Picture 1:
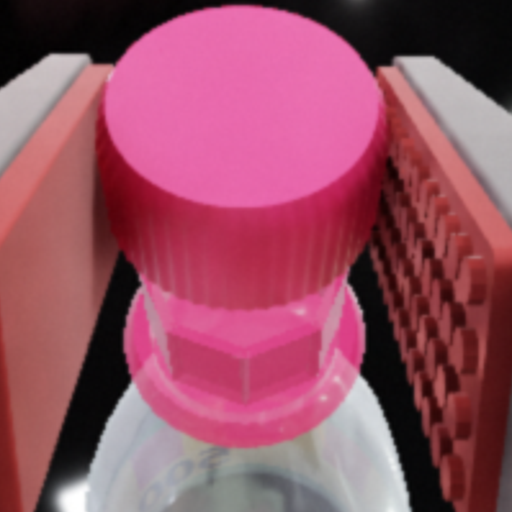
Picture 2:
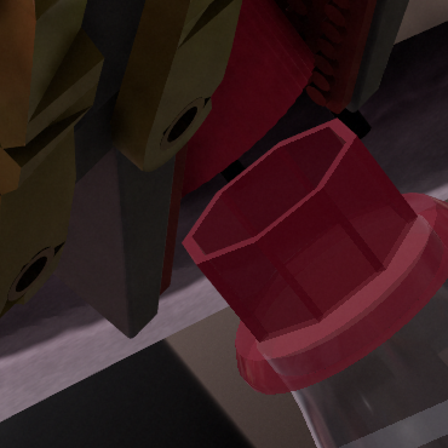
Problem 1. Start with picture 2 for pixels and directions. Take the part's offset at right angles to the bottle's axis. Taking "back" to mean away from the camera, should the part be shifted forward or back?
forward

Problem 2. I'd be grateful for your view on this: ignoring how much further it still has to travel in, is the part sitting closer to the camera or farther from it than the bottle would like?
farther

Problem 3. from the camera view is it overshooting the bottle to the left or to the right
to the left

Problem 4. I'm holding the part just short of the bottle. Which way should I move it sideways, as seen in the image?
Right.
